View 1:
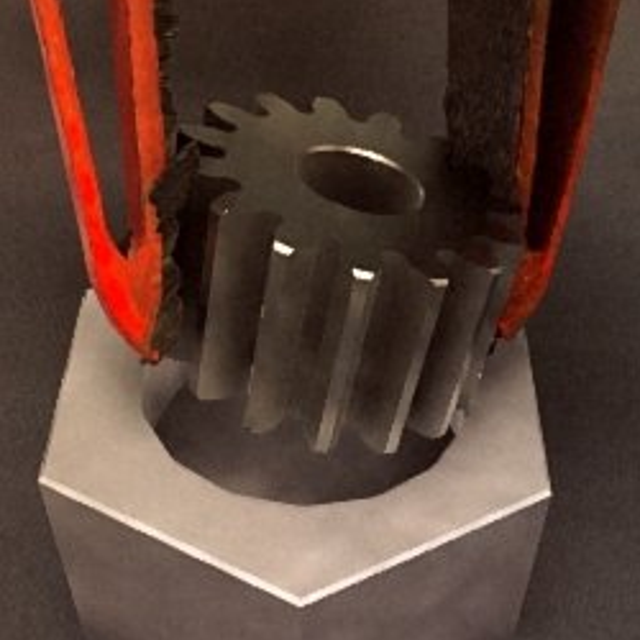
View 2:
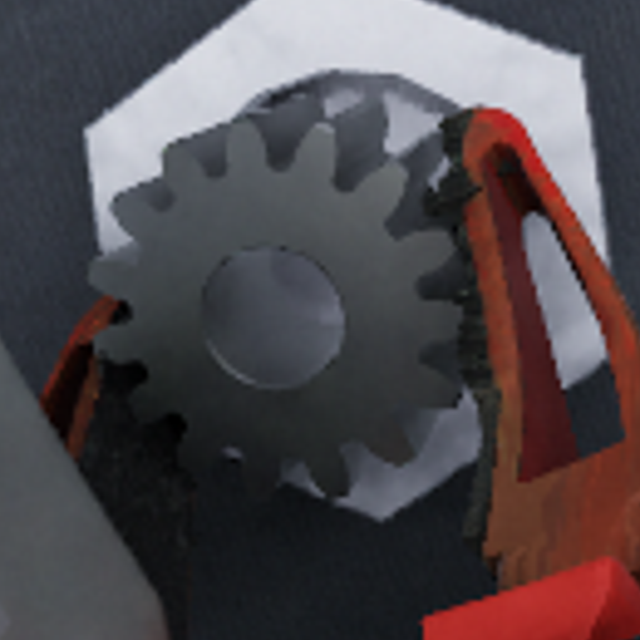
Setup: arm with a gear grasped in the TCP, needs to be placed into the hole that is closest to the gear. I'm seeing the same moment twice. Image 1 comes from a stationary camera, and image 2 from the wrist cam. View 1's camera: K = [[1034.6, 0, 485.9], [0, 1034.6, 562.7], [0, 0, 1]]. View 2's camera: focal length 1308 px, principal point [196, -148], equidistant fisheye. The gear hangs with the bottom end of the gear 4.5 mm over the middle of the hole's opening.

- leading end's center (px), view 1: [321, 351]
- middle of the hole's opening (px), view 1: [307, 385]
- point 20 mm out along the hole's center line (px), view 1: [307, 262]
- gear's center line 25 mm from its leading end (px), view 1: [359, 181]
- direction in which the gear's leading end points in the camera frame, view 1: [-0.29, 0.68, 0.68]
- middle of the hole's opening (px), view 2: [348, 243]
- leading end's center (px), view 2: [332, 264]
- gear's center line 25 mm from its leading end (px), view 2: [271, 317]
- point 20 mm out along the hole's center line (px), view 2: [333, 261]
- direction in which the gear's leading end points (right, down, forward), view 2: [0.34, 0.07, 0.94]
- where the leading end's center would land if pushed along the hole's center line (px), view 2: [335, 259]
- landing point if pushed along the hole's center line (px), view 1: [321, 376]

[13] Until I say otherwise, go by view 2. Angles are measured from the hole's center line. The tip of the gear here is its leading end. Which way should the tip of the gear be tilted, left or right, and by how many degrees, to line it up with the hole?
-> Left, 9.1 degrees

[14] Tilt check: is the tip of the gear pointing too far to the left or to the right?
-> right

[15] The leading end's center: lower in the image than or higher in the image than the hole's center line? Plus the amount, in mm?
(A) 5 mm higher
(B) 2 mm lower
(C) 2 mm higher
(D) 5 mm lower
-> B

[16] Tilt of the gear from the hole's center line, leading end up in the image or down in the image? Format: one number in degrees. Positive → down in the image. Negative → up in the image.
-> -6.6
